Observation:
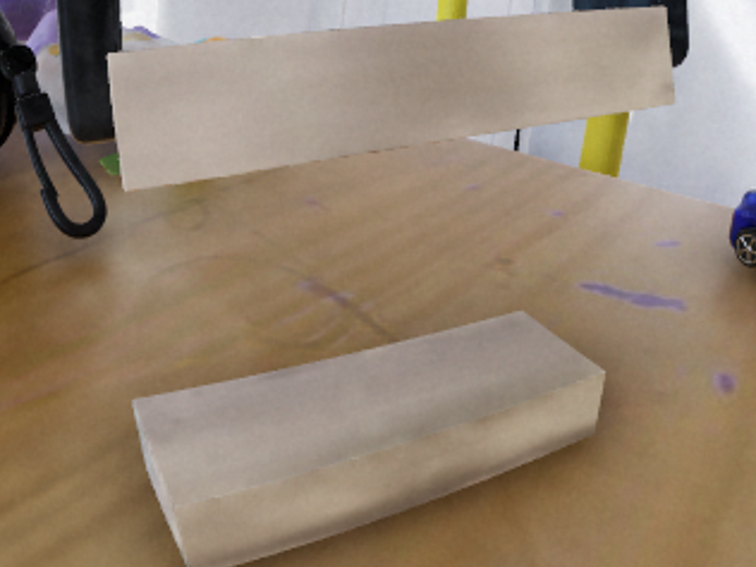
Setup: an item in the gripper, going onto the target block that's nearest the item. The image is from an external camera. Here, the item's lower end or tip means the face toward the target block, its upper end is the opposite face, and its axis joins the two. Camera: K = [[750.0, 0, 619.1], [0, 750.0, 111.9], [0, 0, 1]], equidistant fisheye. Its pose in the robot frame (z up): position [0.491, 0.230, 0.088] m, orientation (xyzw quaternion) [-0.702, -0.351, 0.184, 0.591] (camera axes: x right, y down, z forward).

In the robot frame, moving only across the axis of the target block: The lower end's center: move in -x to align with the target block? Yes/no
yes
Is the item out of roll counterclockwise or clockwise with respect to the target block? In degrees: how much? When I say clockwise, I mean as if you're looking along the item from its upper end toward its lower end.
clockwise, 7°
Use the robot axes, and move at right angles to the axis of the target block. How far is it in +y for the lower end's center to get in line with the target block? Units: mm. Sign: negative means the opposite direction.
-1.4
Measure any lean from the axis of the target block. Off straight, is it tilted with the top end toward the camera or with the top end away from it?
Top away
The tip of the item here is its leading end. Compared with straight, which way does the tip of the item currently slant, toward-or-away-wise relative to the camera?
Toward the camera
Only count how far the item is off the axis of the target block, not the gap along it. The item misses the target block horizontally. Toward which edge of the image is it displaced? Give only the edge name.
right
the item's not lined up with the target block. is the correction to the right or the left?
to the left
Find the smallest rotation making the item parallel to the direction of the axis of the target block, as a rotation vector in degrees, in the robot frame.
[-4, 17, 0]
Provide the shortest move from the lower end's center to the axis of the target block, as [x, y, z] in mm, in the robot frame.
[-1.3, -1.4, 0.0]
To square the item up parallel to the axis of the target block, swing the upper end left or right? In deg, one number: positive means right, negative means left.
+12
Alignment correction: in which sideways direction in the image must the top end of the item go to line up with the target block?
Right
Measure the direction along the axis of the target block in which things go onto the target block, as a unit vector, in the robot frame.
[0.00, 0.00, -1.00]
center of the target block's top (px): (380, 393)
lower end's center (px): (405, 138)
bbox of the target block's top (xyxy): [129, 308, 609, 509]
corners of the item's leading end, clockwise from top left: (126, 174), (583, 105), (676, 104), (124, 192)
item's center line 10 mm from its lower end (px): (396, 64)
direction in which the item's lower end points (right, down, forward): [0.10, 0.99, 0.08]
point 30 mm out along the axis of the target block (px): (386, 220)
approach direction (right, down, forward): [-0.16, 0.96, 0.23]
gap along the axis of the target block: 42.3 mm
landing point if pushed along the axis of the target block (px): (392, 395)
